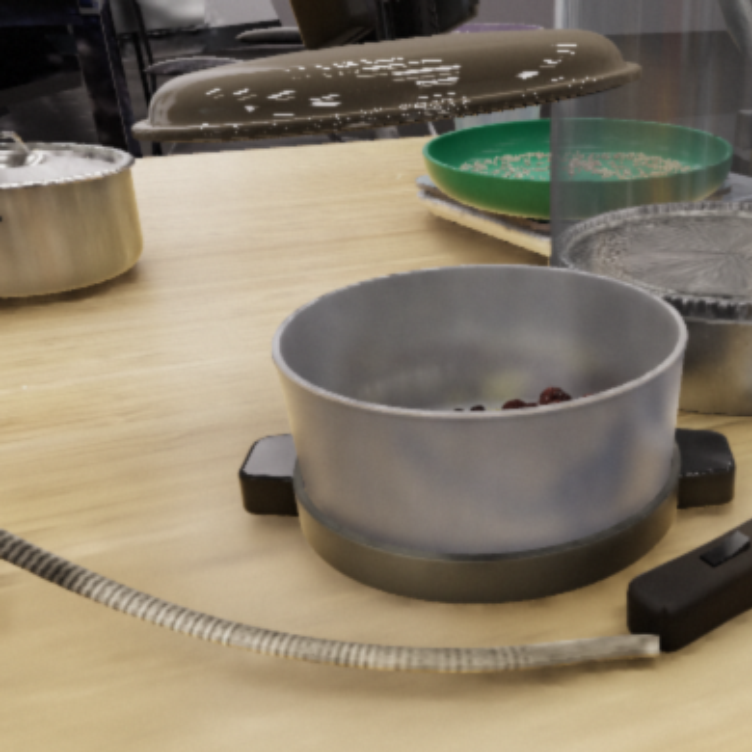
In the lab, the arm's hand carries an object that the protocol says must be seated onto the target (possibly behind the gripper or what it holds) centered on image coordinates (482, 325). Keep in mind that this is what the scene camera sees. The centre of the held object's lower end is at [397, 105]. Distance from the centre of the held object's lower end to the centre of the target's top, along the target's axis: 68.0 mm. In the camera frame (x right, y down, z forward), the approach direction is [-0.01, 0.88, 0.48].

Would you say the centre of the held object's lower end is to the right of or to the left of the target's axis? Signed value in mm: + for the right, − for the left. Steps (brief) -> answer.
Leading end at [397, 105], target at [482, 325]
Gap along the axis ≈ 68.0 mm
Pushed straight on, it lands at [421, 360]
Its miss has a component of 63.8 px to the left
Scale that way ≈ 3.47 px/mm
Offset = 63.8 / 3.47 = 18.4 mm
Final answer: -18.4

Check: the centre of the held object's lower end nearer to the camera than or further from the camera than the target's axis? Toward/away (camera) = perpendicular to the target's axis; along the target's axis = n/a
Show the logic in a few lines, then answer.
Leading end at [397, 105], target at [482, 325]
Gap along the axis ≈ 68.0 mm
Pushed straight on, it lands at [421, 360]
Its miss has a component of 31.2 px nearer to the camera
Scale that way ≈ 1.27 px/mm
Offset = 31.2 / 1.27 = 24.6 mm
Final answer: Nearer

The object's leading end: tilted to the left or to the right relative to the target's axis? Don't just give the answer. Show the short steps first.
Leading end at [397, 105]
20 mm back along its center line: [381, 16]
If it were straight, that would be at [389, 16]
The difference has a component of 8.0 px to the left
At about 4.3 px/mm, that's 8.0 / 4.3 = 1.9 mm
Its back end leans asin(1.9 / 20) = 5° that way, so its leading end points to the right
Final answer: Right

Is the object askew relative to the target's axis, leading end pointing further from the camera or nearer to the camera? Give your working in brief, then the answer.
If it were straight, the object would be seen about 81° from end-on
It's seen about 86° from end-on
Its back end leans 86 - 81 = 5° further from the camera, so its leading end points nearer to the camera
Final answer: Nearer

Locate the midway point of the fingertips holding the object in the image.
[398, 34]

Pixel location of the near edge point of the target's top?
[496, 414]

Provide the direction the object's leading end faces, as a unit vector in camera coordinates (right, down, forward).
[0.10, 0.90, 0.42]

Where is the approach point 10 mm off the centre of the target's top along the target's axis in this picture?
[481, 294]

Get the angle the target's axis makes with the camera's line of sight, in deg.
69 degrees

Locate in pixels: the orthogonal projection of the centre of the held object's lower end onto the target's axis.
[468, 88]
